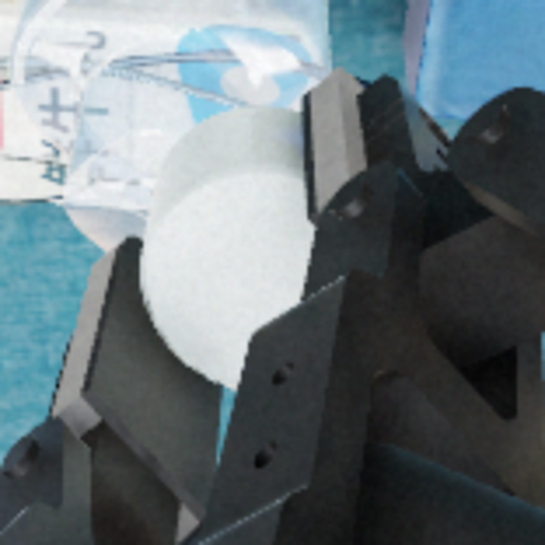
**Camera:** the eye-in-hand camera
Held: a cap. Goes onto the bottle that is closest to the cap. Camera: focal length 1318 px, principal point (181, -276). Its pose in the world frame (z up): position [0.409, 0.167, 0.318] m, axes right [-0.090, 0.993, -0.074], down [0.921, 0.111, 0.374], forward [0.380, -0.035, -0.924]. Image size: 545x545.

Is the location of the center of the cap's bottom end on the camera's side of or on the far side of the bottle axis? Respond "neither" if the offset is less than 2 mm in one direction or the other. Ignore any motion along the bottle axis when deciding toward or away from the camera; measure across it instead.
camera's side

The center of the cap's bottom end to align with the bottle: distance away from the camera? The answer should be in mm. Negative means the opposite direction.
6

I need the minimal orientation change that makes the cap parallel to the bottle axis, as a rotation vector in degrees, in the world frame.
[-2, 13, 0]

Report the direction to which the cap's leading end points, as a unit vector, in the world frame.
[0.22, 0.03, -0.97]

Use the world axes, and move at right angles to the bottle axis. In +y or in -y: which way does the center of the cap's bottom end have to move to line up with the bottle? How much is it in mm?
-y, 17 mm

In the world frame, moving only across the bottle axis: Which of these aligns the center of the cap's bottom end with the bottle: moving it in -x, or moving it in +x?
+x

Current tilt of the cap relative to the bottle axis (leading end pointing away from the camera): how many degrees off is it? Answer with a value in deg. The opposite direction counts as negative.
13

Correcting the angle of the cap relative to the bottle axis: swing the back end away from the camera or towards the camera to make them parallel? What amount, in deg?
away, 13°

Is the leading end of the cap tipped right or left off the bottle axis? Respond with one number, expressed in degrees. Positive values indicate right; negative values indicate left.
1

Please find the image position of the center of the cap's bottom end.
(268, 214)

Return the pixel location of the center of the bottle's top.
(155, 205)

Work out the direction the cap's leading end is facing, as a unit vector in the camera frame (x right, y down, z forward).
[0.08, -0.16, 0.98]

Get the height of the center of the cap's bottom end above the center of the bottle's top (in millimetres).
6 mm

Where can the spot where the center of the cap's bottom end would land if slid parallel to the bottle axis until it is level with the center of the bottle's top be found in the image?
(268, 187)

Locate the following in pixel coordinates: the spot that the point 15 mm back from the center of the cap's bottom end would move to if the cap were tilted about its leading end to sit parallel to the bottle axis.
(266, 293)
